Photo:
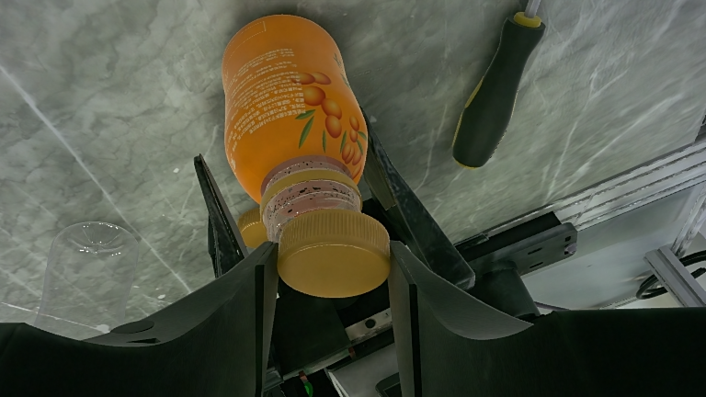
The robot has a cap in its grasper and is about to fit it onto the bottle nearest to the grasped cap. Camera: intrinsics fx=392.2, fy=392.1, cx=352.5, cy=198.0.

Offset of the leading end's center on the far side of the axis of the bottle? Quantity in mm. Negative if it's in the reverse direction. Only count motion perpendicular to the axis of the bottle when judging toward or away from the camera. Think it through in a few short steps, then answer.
Leading end at [334, 242], bottle at [317, 235]
Gap along the axis ≈ 5.5 mm
Pushed straight on, it lands at [331, 230]
Its miss has a component of 1.1 px towards the camera
Scale that way ≈ 1.48 px/mm
Offset = 1.1 / 1.48 = 0.7 mm
Answer: -0.7

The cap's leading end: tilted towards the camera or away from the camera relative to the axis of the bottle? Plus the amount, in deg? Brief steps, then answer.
Leading end at [334, 242]
10 mm back along its center line: [334, 266]
If it were straight, that would be at [340, 265]
The difference has a component of 0.5 px towards the camera
At about 1.39 px/mm, that's 0.5 / 1.39 = 0.4 mm
Its back end leans asin(0.4 / 10) = 2° that way, so its leading end points away from the camera
Answer: Away, 2°

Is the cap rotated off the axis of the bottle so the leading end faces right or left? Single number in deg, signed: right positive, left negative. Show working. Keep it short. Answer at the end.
Leading end at [334, 242]
10 mm back along its center line: [334, 266]
If it were straight, that would be at [340, 265]
The difference has a component of 5.8 px left
At about 2.83 px/mm, that's 5.8 / 2.83 = 2.0 mm
Its back end leans asin(2.0 / 10) = 12° that way, so its leading end points right
Answer: 12

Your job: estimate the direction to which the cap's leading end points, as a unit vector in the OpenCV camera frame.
[-0.02, -0.76, 0.65]

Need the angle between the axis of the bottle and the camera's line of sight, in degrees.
56°
